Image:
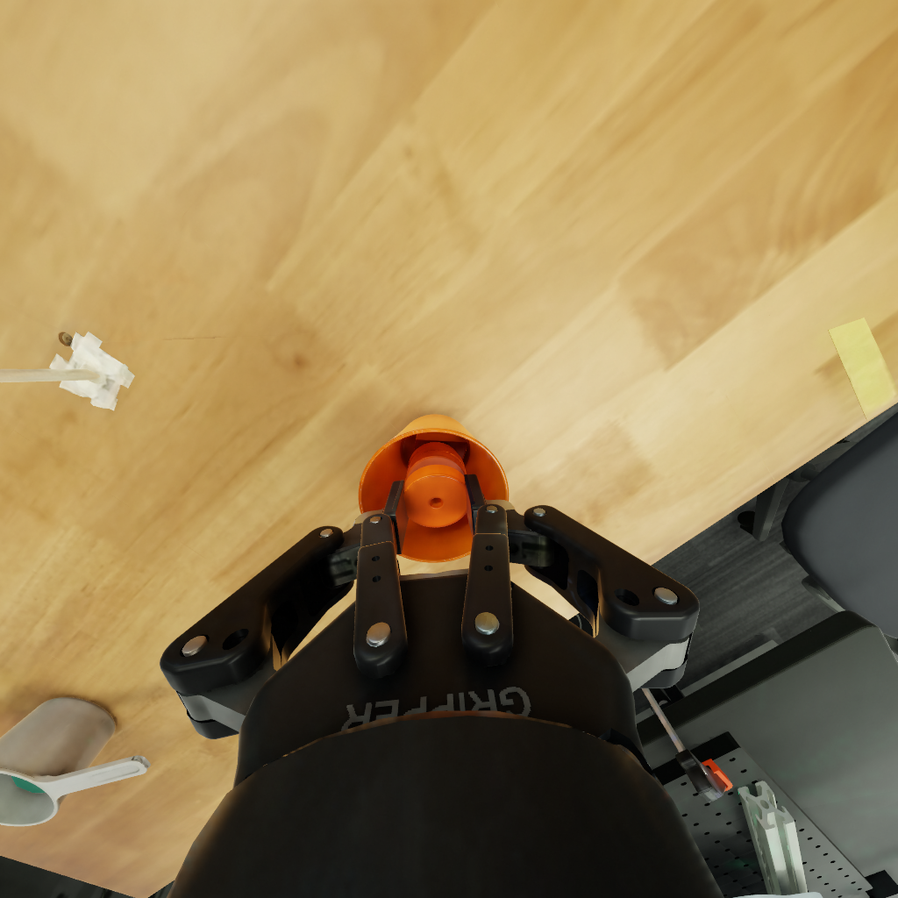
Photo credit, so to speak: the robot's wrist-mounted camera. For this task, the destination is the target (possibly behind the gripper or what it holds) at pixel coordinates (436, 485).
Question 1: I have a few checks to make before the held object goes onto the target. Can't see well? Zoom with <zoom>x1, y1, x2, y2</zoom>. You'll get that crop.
<zoom>380, 450, 480, 550</zoom>
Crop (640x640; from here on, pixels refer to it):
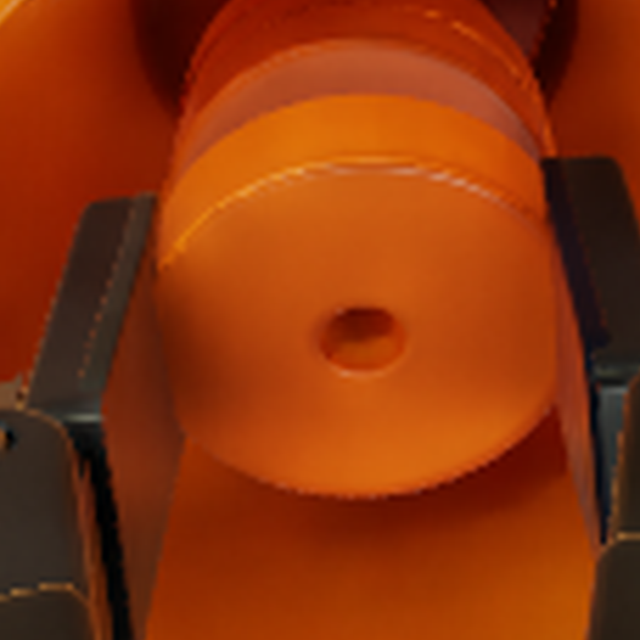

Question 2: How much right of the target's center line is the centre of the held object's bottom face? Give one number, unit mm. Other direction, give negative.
-0.1

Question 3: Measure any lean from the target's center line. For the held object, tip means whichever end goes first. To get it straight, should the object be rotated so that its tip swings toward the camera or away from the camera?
Away from the camera

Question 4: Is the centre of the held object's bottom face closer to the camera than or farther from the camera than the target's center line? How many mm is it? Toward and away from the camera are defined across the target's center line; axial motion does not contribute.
0.1 mm closer
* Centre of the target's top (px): (363, 227)
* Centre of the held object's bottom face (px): (361, 264)
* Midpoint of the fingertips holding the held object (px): (361, 278)
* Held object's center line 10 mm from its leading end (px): (365, 341)
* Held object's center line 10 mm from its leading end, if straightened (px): (361, 319)
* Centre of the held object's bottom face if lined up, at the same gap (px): (362, 264)
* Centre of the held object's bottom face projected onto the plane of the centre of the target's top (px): (362, 226)
